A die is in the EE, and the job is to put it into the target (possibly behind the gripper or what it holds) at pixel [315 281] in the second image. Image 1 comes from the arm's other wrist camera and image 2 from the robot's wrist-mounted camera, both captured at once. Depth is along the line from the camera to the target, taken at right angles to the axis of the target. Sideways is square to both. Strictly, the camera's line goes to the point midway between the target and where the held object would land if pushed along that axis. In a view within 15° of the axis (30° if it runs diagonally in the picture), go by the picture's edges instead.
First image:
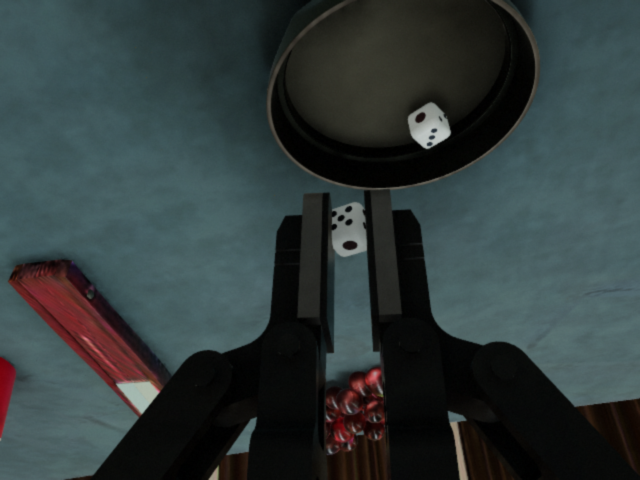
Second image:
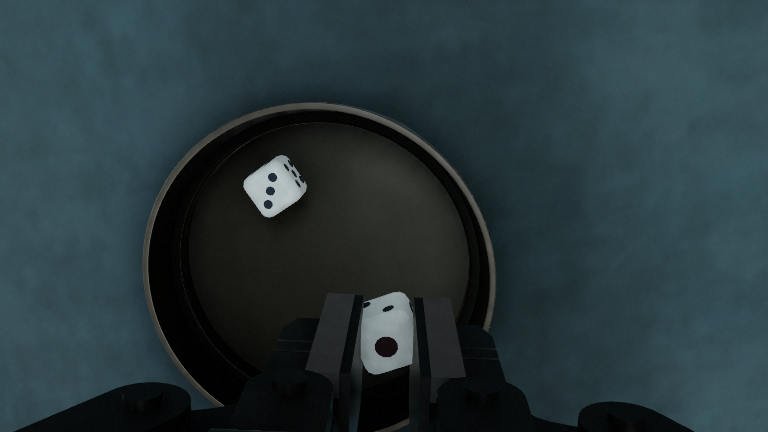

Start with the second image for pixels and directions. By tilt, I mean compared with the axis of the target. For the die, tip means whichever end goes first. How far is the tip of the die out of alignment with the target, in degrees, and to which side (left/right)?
6 degrees, left

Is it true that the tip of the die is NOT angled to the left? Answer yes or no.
no

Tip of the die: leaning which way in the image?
Left

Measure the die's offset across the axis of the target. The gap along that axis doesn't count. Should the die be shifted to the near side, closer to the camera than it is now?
No

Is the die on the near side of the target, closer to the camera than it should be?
Yes

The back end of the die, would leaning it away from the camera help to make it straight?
No

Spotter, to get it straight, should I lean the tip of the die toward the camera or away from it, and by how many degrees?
Away from the camera, 4°

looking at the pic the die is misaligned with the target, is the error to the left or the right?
to the right

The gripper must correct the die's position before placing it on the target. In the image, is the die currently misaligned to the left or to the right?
To the right
